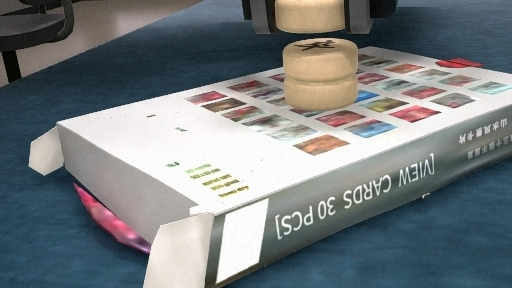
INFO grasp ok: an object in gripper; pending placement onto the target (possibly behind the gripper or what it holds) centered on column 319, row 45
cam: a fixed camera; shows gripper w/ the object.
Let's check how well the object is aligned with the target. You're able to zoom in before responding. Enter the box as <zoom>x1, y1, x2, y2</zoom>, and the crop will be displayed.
<zoom>210, 0, 380, 170</zoom>
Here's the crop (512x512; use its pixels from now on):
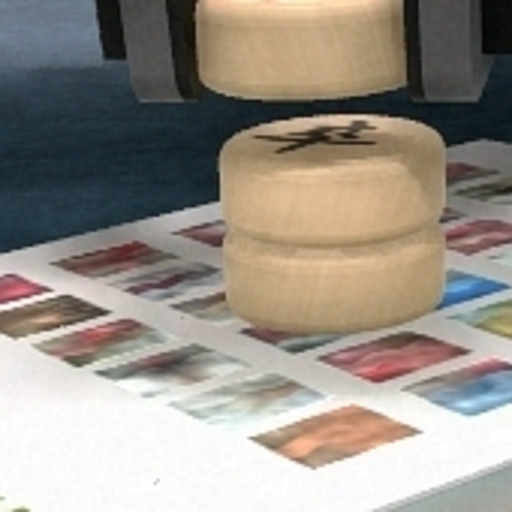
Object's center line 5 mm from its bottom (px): (313, 32)
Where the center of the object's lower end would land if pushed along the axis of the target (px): (317, 148)
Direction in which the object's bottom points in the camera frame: [0.07, 0.92, 0.38]
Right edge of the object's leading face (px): (433, 72)
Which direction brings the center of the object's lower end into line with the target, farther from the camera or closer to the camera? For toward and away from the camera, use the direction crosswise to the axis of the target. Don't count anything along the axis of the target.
Farther
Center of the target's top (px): (330, 136)
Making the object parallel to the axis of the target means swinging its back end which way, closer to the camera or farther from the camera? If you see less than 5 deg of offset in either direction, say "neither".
neither
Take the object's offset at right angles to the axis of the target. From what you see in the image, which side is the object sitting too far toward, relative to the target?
The left
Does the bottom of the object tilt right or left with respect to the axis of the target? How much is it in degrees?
0 deg
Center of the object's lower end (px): (315, 78)
